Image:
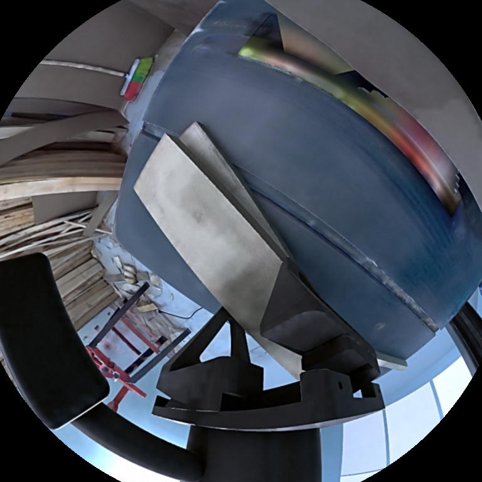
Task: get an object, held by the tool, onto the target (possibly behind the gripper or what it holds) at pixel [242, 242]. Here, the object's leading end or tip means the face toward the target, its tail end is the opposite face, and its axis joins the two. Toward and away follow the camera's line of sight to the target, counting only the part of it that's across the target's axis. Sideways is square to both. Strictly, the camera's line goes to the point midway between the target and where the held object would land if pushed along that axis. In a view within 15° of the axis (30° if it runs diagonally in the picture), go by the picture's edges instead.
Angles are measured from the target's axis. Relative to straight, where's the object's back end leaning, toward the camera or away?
It's leaning toward the camera.
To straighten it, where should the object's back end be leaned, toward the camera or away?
It should be leaned away from the camera.
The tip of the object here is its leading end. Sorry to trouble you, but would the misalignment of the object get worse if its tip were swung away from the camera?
Yes
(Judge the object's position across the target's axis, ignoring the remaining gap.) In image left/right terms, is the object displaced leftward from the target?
No
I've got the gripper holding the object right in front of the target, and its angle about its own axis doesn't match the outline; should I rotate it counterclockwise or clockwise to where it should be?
Rotate it 11.9° clockwise.
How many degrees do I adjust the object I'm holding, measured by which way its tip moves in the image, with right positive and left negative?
-10.1°
